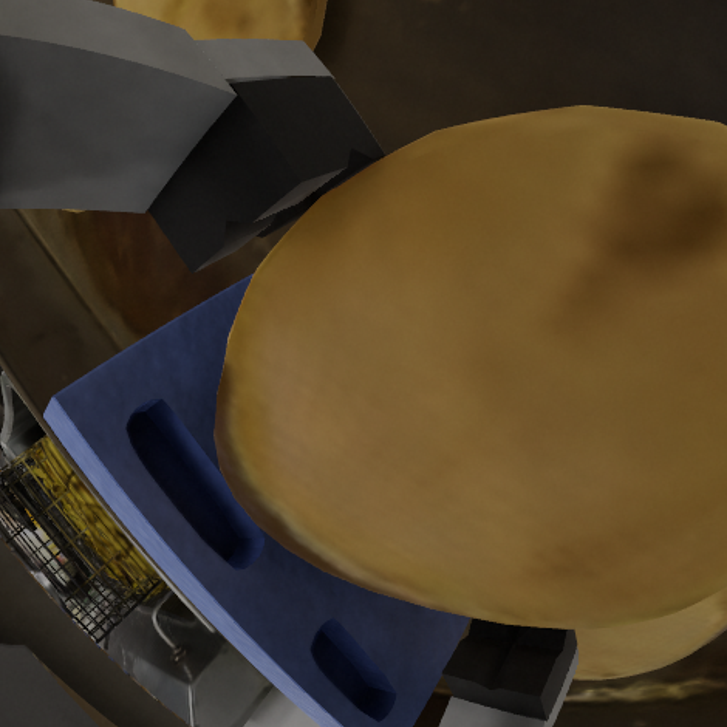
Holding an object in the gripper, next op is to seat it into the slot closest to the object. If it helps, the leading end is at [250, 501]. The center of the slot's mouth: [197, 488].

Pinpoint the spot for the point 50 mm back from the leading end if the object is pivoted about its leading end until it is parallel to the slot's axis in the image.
[437, 469]
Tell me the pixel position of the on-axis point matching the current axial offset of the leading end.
[207, 486]
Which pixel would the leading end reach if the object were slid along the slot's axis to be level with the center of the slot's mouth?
[239, 502]
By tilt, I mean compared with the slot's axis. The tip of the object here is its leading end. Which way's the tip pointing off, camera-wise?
Away from the camera.
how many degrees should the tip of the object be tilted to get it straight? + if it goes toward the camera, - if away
+5°
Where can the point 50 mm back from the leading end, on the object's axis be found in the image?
[419, 470]
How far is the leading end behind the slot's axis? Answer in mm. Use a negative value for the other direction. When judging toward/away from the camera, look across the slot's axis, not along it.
10
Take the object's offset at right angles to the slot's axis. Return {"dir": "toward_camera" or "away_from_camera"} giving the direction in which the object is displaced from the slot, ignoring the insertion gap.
{"dir": "away_from_camera"}
